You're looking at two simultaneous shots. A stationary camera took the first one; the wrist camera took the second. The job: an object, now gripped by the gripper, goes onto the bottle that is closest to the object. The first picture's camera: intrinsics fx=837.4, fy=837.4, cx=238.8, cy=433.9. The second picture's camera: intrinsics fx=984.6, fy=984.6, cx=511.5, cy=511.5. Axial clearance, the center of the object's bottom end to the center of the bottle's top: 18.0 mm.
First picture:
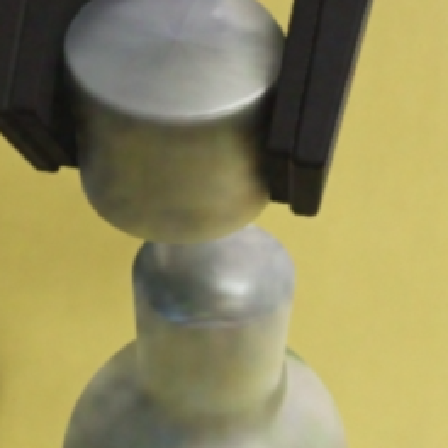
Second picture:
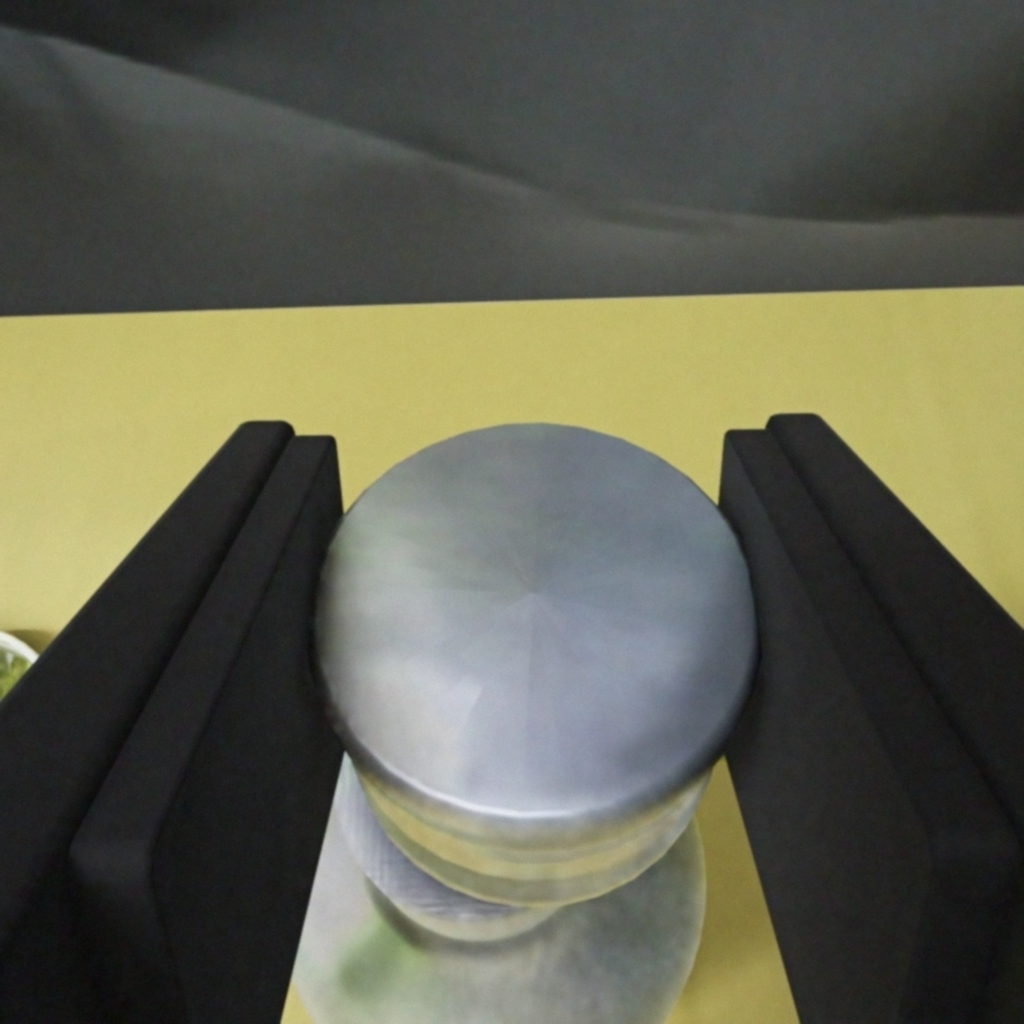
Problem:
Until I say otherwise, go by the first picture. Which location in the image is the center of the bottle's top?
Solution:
(214, 272)

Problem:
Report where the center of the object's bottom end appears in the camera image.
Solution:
(179, 176)

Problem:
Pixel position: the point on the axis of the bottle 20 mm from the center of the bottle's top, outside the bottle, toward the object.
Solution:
(218, 173)

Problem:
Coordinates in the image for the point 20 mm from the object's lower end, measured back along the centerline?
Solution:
(176, 56)

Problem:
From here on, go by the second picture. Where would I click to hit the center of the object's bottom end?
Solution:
(532, 722)

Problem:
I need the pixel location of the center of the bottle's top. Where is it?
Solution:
(471, 771)

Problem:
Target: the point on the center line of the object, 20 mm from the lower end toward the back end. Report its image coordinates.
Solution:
(533, 610)

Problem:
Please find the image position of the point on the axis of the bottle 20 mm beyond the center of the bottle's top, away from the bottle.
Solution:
(458, 711)

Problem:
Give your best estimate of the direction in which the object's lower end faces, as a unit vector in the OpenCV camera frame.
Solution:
[0.01, 0.54, 0.84]

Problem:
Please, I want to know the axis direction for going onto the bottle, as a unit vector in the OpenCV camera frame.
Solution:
[0.01, 0.47, 0.88]

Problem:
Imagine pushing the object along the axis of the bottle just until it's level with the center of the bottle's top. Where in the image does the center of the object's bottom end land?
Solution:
(531, 775)

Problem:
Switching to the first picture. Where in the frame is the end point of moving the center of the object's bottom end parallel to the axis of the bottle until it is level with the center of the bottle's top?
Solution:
(180, 264)

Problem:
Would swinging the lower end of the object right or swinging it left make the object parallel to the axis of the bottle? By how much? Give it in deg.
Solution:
left, 0.7 degrees

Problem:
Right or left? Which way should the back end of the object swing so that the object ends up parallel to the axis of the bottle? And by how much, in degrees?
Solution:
right, 0.7 degrees

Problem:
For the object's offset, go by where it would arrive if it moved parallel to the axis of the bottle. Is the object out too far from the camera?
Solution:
Yes

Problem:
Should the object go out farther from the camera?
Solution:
No

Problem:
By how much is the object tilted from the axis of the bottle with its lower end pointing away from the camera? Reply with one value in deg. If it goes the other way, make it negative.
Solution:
4.3

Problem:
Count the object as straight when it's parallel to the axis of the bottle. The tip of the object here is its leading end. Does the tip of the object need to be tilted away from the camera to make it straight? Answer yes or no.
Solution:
no

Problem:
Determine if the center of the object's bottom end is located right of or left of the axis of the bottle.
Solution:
left

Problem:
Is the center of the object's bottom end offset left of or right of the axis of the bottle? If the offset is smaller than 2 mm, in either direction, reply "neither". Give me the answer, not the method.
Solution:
left
